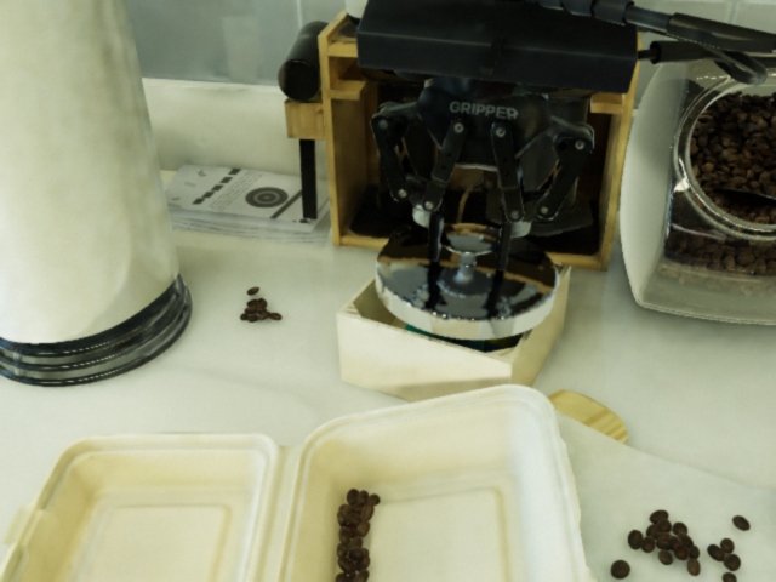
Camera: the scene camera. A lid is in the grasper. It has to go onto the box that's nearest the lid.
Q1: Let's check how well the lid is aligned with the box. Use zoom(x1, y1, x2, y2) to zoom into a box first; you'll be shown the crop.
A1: zoom(250, 120, 710, 580)
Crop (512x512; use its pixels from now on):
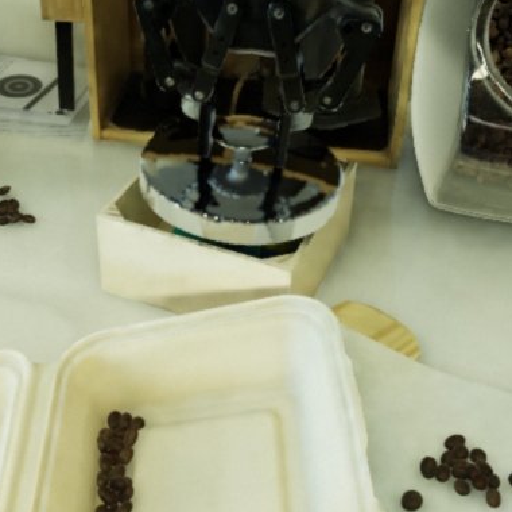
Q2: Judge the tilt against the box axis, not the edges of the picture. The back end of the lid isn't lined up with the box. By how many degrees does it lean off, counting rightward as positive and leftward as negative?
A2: +3°
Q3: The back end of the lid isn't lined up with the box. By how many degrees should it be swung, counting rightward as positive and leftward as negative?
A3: -3°
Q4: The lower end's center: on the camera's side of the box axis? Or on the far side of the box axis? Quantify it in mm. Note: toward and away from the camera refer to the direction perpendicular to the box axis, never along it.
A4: 12 mm to the camera's side
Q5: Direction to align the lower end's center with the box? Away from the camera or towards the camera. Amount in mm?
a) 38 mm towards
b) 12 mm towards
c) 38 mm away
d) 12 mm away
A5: d
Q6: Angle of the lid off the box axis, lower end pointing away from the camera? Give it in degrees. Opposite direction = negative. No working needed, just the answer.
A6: -1
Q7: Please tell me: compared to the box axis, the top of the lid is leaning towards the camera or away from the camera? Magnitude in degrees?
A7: 1° away
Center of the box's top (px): (231, 187)
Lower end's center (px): (238, 184)
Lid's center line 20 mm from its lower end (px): (241, 158)
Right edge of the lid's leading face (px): (339, 193)
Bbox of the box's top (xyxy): [95, 121, 357, 273]
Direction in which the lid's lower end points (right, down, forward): [-0.04, 0.83, 0.55]
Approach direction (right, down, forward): [0.02, 0.82, 0.57]
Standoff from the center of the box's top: 11 mm
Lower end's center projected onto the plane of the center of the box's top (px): (238, 198)
